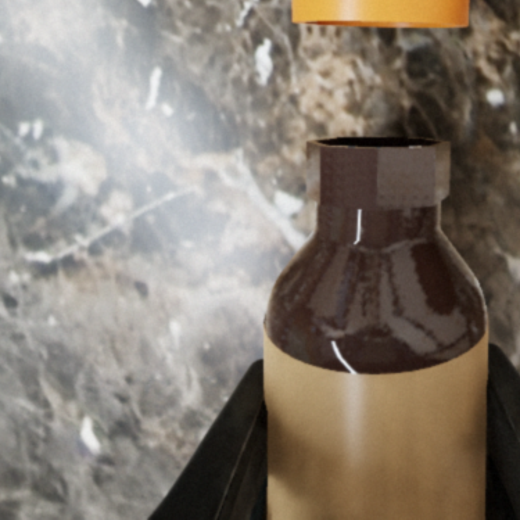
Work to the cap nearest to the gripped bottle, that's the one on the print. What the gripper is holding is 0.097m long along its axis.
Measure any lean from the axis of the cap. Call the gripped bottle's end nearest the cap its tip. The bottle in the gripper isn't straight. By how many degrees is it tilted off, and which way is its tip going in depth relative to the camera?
8°, tip away from the camera

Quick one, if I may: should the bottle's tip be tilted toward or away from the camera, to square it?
Toward

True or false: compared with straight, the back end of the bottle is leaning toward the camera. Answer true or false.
true
